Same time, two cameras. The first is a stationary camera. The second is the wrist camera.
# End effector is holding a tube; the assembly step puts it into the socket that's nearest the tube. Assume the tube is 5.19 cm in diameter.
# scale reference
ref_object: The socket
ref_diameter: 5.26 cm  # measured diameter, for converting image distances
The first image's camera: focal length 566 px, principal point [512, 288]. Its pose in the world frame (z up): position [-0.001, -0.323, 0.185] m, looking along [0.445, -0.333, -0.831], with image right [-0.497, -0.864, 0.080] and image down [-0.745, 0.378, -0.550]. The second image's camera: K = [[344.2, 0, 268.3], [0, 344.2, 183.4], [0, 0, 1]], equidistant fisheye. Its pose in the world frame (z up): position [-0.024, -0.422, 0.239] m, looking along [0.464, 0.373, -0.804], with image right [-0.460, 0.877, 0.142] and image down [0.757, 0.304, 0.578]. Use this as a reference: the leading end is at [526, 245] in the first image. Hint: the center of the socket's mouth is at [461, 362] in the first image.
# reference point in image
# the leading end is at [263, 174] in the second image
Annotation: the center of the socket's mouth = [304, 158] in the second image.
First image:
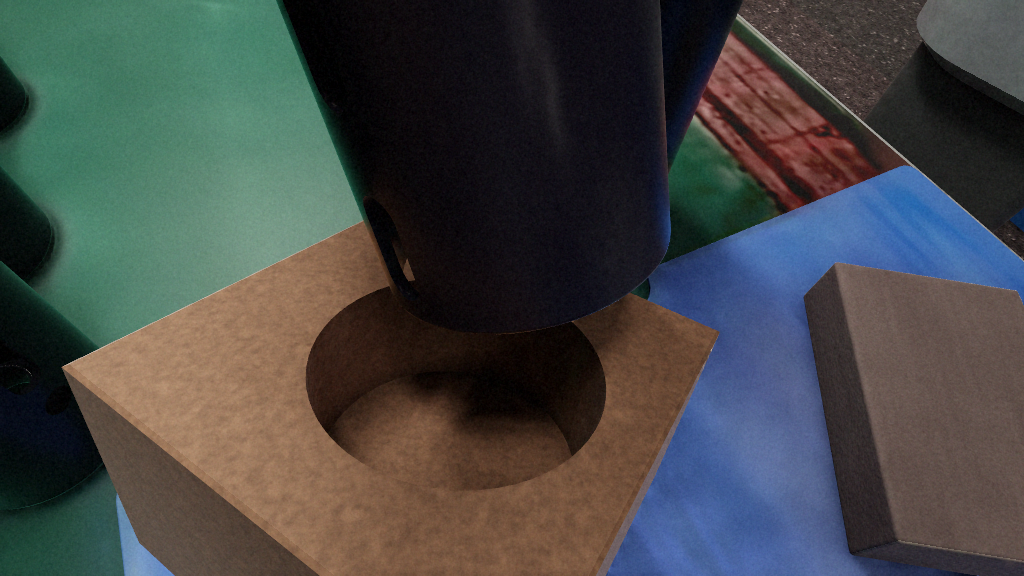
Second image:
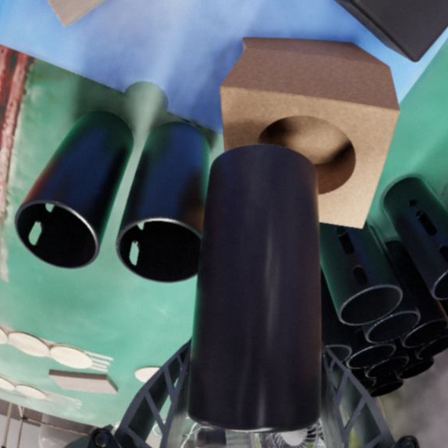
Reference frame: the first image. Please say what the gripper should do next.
Swing the tube's back end 19° right, pivoting on its leading end. Shift the tube 9 mm left and 16 mm towards the camera. Then slide it straight in.

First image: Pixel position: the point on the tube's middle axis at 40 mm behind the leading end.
[476, 15]

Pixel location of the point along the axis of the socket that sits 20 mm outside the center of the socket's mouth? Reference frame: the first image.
[471, 270]

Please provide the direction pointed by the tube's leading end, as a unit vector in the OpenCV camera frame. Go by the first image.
[0.20, 0.80, 0.56]

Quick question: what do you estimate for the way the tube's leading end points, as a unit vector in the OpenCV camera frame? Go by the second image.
[0.03, -0.87, 0.49]

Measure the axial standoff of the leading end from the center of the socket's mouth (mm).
16 mm

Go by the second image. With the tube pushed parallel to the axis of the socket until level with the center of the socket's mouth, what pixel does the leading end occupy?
[270, 153]

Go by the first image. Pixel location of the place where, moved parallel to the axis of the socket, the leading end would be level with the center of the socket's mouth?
[514, 314]
